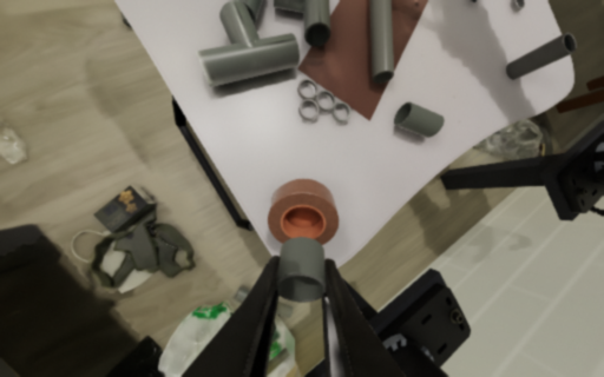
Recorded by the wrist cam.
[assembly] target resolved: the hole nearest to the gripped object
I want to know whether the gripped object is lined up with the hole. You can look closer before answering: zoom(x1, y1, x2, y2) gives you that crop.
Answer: zoom(260, 180, 390, 310)
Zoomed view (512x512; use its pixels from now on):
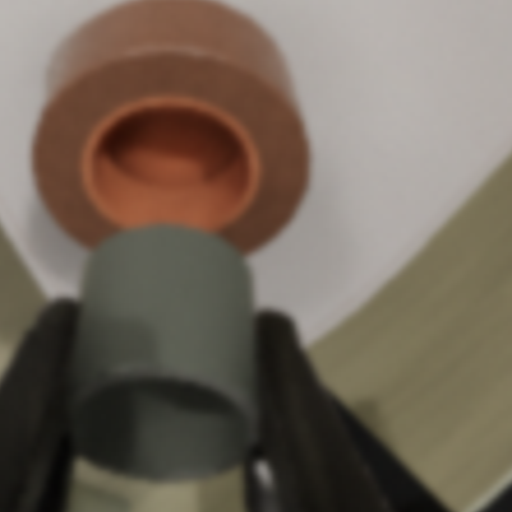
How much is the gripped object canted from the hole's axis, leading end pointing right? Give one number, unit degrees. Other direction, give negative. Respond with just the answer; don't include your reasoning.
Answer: 0.4
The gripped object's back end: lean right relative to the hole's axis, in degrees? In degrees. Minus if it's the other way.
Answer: -0.4
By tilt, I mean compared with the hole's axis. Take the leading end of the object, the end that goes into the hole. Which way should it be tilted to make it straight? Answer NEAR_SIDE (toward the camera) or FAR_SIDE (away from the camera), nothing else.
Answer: FAR_SIDE
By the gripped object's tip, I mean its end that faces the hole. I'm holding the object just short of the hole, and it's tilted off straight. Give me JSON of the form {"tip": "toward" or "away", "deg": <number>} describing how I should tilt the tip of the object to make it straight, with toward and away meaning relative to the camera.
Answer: {"tip": "away", "deg": 4.8}
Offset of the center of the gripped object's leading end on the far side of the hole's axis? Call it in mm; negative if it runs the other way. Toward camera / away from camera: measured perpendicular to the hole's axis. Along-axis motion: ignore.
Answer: 0.0
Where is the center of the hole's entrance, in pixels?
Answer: (170, 172)
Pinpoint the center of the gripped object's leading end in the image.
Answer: (167, 283)
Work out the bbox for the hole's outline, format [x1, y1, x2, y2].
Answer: [90, 105, 250, 233]
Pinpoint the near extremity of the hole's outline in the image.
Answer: (172, 104)
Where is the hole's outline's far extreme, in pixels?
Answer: (168, 234)
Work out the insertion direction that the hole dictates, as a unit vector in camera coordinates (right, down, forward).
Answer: [0.03, -0.46, 0.89]
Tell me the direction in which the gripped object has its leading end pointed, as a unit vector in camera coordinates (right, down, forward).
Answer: [0.04, -0.53, 0.85]
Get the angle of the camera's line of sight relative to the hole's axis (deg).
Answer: 38.5 deg
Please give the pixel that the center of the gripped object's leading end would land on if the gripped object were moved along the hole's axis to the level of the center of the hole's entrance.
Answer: (171, 172)
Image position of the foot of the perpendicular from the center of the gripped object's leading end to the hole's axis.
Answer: (166, 283)
